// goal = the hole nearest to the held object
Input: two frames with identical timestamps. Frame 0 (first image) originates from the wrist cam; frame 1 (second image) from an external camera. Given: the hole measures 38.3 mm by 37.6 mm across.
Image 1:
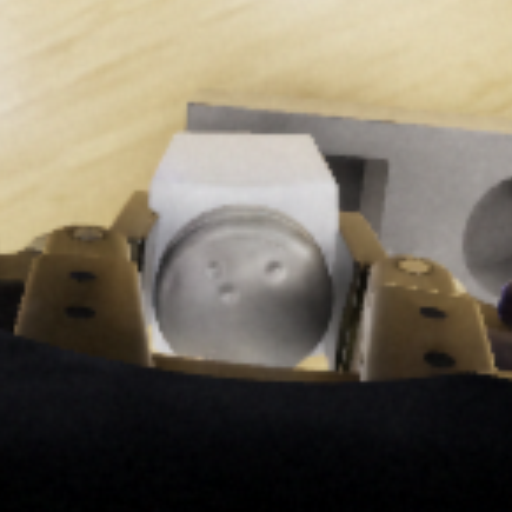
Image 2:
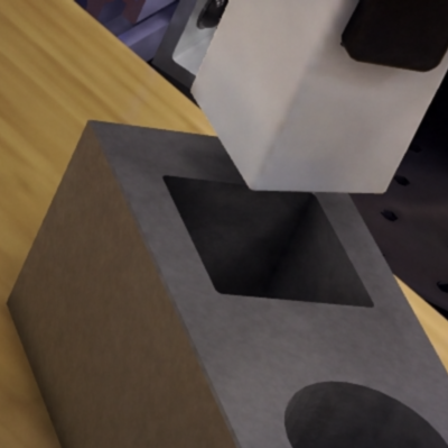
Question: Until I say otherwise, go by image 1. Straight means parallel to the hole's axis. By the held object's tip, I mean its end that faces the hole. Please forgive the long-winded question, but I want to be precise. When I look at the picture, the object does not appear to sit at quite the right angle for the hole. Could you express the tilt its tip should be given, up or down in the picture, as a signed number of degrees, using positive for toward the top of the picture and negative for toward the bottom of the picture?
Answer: -2°

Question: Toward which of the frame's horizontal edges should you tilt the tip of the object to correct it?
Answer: Toward the bottom edge

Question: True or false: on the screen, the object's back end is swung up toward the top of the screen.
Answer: False

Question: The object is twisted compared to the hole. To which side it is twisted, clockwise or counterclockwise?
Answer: Counterclockwise

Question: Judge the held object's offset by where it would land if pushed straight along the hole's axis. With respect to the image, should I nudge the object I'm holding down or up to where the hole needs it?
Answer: down

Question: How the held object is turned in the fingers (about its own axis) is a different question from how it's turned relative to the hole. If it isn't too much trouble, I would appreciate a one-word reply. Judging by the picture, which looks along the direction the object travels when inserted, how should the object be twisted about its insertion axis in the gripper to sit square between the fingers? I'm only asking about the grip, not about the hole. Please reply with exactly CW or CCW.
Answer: CW

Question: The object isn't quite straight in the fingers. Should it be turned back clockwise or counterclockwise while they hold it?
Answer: It should be turned back clockwise, 6 degrees.

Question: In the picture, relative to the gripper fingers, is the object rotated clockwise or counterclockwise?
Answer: It's rotated counterclockwise.

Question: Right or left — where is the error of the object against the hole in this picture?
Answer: Left
